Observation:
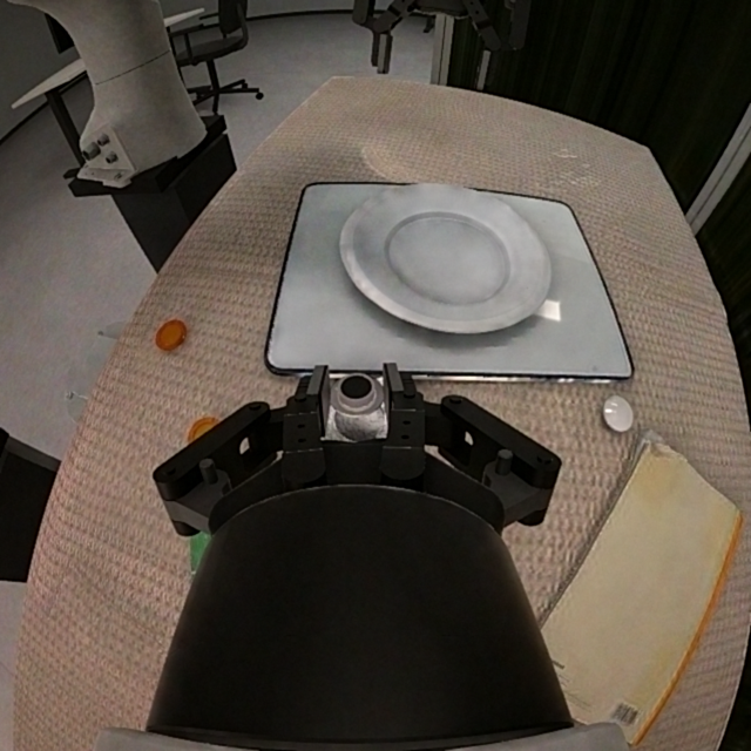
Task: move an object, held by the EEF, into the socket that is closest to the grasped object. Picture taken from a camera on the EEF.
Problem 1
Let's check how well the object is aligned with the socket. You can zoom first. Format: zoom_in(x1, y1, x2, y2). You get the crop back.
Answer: zoom_in(300, 340, 420, 460)
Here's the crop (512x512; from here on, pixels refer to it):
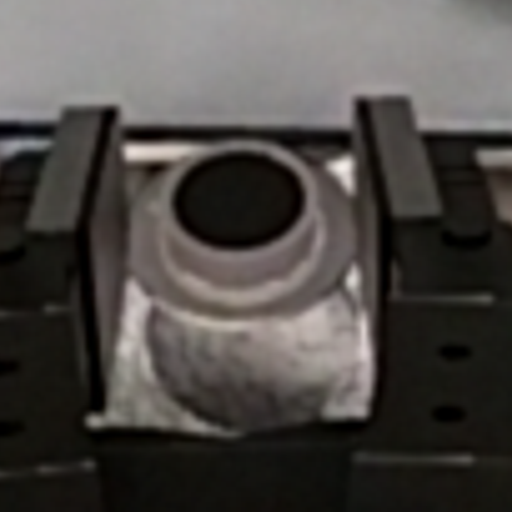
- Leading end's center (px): (243, 256)
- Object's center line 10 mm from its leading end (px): (238, 202)
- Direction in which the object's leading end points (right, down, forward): [0.02, 0.69, 0.72]
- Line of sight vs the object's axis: 40°
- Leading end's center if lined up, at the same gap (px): (245, 251)
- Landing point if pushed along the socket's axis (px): (250, 335)
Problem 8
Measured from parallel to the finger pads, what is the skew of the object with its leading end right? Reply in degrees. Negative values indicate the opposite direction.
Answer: +1
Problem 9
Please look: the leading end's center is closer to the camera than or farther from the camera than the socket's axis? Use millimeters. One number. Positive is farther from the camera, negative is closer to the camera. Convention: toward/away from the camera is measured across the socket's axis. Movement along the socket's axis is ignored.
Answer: -0.6
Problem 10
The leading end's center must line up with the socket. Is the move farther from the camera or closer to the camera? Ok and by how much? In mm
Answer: Farther, 0.6 mm
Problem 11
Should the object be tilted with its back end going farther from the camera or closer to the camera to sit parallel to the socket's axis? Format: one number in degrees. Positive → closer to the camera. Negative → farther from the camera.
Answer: +17
